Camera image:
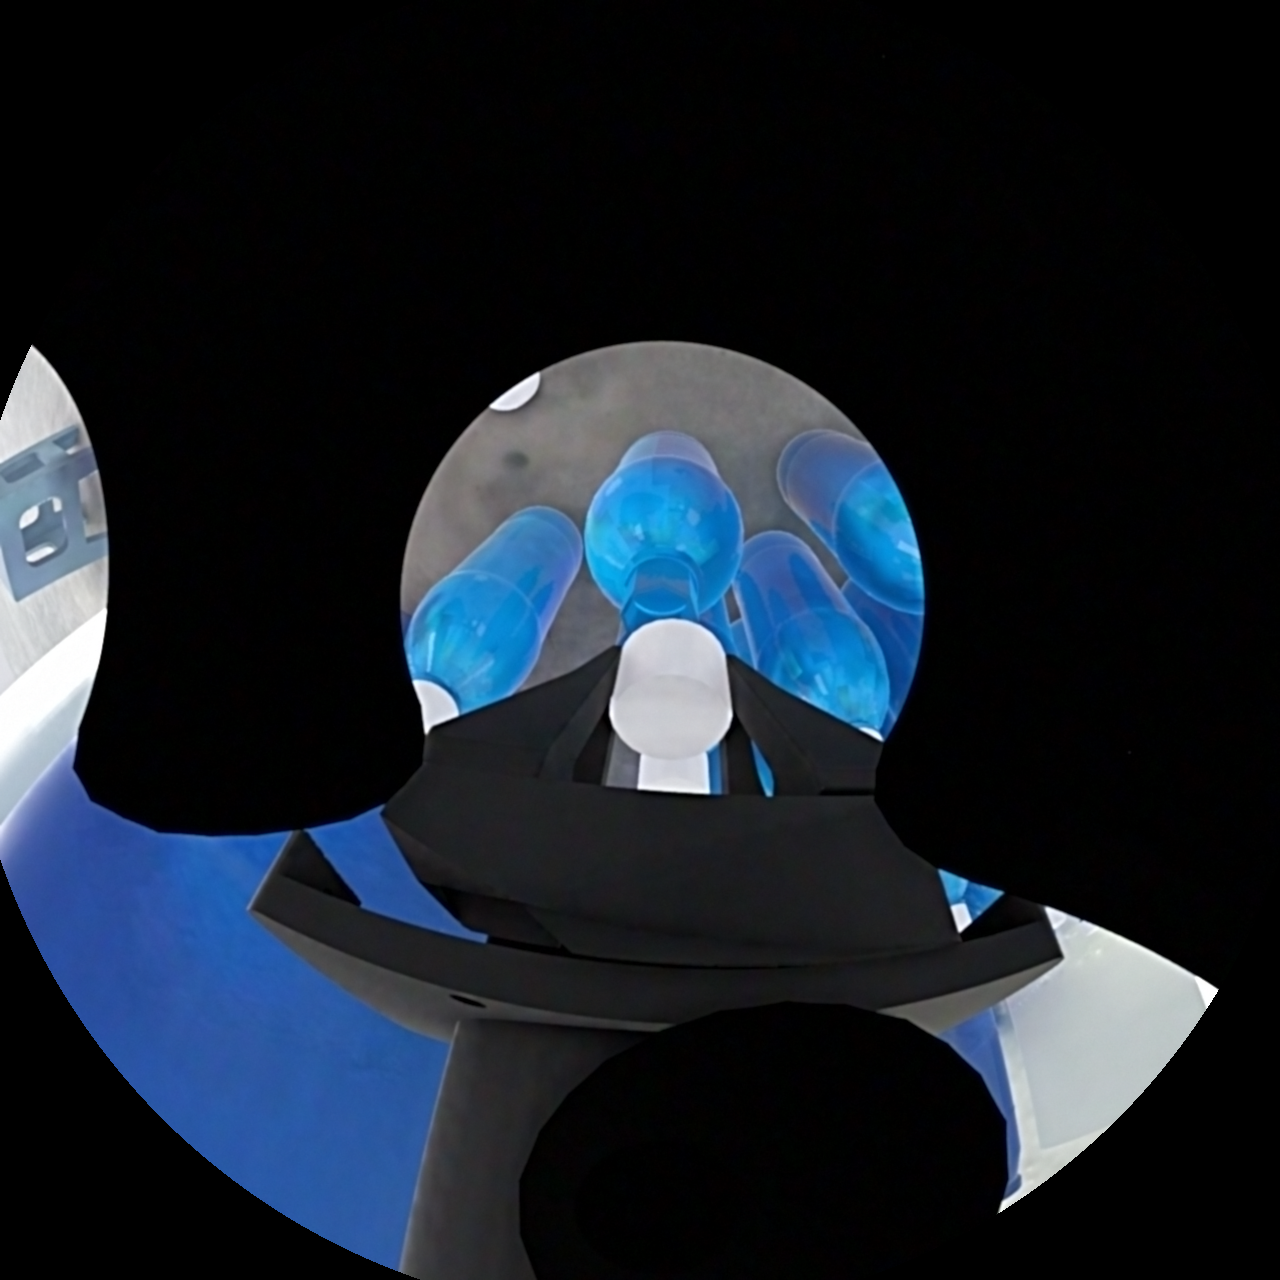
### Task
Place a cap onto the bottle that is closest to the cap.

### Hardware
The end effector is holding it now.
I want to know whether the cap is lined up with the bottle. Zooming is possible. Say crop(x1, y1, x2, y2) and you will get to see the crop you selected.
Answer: crop(590, 560, 810, 780)
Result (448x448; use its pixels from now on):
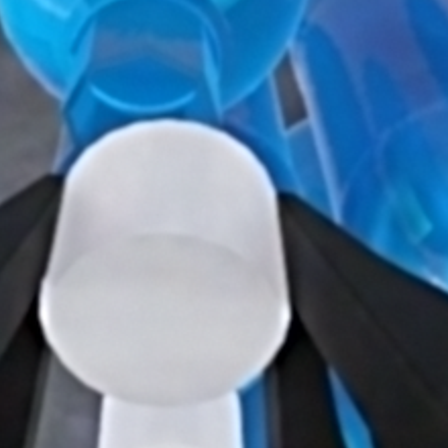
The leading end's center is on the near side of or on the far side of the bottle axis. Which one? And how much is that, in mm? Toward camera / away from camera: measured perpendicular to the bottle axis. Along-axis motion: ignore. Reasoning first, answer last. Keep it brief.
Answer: Leading end at (168, 215), bottle at (141, 120)
Gap along the axis ≈ 19.4 mm
Pushed straight on, it lands at (169, 147)
Its miss has a component of 26.4 px to the far side
Scale that way ≈ 5.53 px/mm
Offset = 26.4 / 5.53 = 4.8 mm
Answer: 4.8 mm to the far side
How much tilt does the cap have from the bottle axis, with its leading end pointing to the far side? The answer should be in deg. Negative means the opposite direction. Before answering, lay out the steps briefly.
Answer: Leading end at (168, 215)
20 mm back along its center line: (164, 306)
If it were straight, that would be at (167, 304)
The difference has a component of 1.7 px to the far side
At about 6.19 px/mm, that's 1.7 / 6.19 = 0.3 mm
Its back end leans asin(0.3 / 20) = 1° that way, so its leading end points to the near side
Answer: -1
